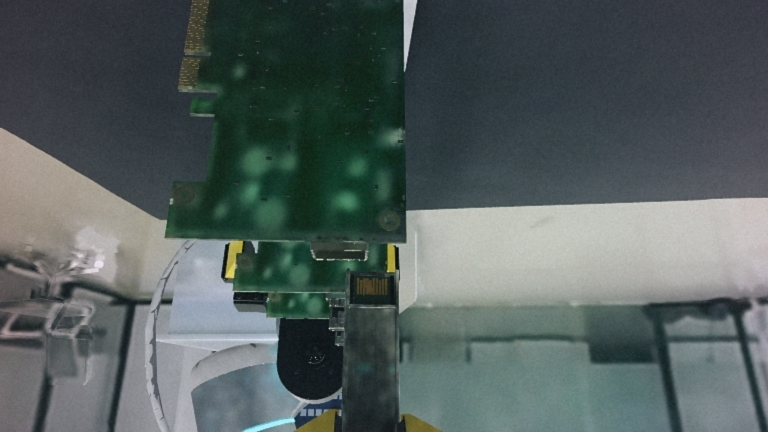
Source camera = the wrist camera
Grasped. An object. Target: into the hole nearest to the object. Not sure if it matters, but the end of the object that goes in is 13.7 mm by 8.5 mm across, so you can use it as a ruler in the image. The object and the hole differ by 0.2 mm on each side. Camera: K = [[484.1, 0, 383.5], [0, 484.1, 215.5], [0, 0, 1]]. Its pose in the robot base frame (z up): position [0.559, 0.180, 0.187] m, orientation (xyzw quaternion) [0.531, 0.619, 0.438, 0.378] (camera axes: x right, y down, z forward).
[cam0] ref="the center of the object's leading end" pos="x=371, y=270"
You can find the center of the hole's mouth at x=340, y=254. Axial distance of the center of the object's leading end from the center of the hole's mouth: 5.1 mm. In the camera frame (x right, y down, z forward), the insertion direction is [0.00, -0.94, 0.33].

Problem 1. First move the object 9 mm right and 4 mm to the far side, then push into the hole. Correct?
Not yet. That move goes the wrong way. Roll the object 2 degrees counterclockwise, as seen from its rear end. Move the object 9 mm left and 4 mm to the far side. Then slide it straight in.
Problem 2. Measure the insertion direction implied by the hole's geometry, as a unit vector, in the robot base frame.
[0.00, 0.00, -1.00]
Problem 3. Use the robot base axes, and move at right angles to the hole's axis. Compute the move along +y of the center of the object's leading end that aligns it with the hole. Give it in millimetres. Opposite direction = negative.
-8
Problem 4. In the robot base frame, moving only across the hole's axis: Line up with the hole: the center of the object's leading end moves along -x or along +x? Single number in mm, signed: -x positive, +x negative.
-5
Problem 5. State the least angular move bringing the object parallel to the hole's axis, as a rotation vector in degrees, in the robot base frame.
[0, 0, 0]
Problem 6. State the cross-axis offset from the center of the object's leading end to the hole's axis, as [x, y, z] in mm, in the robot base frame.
[5.2, -8.2, 0.0]
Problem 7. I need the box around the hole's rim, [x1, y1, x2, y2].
[312, 249, 365, 259]
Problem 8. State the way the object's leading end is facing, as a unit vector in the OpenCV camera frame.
[0.00, -0.94, 0.34]
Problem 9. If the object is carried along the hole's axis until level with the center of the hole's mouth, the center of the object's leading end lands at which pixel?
x=372, y=251
